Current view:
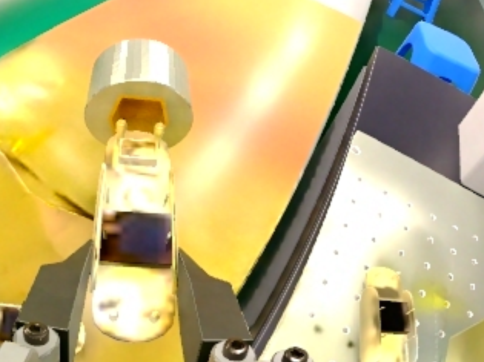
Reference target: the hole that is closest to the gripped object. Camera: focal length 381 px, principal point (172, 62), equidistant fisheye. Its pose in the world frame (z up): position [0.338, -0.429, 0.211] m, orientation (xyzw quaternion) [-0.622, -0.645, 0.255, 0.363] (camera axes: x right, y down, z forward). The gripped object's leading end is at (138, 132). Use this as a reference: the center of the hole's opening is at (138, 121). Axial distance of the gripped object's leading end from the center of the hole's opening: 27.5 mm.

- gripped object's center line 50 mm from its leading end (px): (135, 231)
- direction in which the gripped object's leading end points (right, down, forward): [-0.03, -0.64, 0.77]
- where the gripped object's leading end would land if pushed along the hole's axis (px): (139, 91)
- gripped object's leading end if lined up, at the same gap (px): (137, 160)
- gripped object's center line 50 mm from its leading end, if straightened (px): (135, 229)
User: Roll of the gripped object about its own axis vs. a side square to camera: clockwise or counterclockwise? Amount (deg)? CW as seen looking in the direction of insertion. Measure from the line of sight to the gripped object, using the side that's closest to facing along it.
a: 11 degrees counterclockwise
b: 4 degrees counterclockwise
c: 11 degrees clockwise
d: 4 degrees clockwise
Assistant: d
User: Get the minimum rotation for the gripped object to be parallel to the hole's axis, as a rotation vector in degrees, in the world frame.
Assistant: [0, -2, 0]
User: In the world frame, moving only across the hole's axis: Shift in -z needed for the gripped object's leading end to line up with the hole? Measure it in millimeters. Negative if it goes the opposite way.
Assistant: +22.0
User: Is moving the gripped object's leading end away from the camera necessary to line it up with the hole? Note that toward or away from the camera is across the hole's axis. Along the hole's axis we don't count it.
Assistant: yes
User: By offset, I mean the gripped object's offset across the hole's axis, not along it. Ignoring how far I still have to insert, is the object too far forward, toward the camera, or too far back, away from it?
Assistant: It's too far forward.
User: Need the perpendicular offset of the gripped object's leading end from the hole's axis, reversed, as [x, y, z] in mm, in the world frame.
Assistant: [0.0, 1.5, -22.0]
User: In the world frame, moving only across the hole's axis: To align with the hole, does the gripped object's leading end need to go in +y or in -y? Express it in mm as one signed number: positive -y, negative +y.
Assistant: -1.5
